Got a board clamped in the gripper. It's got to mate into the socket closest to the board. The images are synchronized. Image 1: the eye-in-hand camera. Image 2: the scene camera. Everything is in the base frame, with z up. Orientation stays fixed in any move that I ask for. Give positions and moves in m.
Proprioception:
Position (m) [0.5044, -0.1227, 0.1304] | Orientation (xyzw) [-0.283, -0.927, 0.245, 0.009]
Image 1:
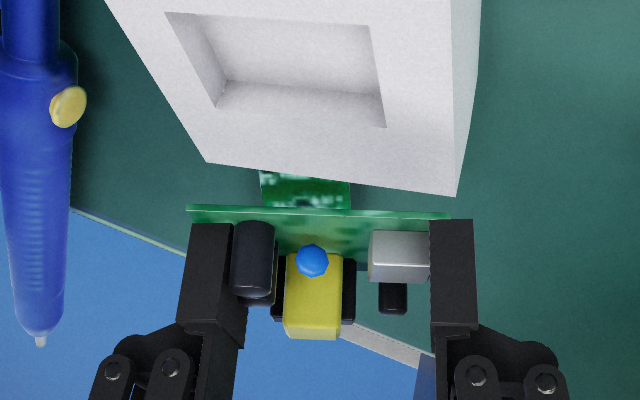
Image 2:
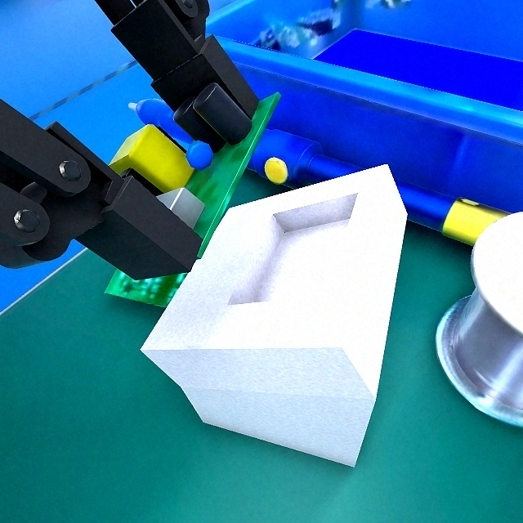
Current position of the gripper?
[0.5044, -0.1227, 0.1304]
